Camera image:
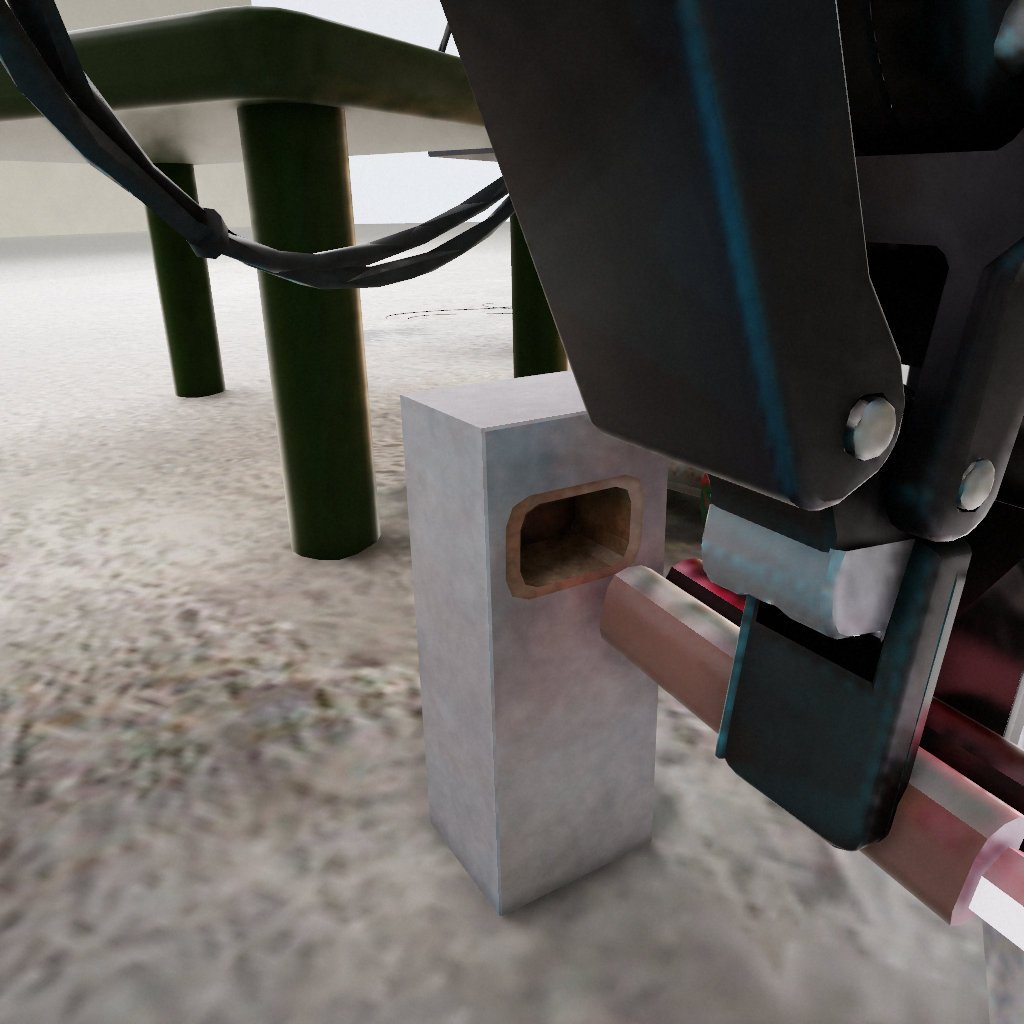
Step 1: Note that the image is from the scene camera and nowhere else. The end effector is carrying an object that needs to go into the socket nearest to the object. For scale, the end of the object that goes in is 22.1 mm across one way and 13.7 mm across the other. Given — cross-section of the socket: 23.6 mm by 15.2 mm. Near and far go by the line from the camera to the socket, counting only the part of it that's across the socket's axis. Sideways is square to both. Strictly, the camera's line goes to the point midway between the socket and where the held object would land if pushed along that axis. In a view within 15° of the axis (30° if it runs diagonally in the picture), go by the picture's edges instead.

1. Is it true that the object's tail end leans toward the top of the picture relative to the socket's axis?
No

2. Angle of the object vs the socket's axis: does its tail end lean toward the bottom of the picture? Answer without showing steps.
Yes

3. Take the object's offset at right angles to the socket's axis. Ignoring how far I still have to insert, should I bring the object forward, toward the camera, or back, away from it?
I should bring it forward.

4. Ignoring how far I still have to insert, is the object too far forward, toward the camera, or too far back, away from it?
It's too far back.

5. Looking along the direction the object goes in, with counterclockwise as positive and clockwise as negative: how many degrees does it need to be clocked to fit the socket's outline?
6.9°

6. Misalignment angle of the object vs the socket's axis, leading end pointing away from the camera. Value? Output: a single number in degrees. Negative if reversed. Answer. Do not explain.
-2.4

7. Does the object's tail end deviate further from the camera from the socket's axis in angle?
Yes

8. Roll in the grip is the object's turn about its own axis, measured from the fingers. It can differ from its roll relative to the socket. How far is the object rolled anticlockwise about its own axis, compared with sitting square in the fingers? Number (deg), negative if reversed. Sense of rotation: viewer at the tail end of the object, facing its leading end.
-0.3

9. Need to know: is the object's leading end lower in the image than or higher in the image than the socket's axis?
Lower

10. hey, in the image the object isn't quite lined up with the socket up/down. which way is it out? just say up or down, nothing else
down

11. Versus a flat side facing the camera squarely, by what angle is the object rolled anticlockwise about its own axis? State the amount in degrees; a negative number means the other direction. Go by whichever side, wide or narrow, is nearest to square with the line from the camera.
33.5

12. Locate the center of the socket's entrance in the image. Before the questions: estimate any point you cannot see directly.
(577, 536)

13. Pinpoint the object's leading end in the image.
(653, 598)

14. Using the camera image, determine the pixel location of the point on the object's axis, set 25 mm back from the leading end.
(762, 675)

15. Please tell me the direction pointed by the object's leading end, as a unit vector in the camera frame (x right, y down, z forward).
[-0.51, -0.37, 0.78]

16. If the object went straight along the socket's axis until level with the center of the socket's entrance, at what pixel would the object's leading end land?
(609, 573)

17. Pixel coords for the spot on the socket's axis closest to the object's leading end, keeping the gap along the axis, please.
(621, 560)
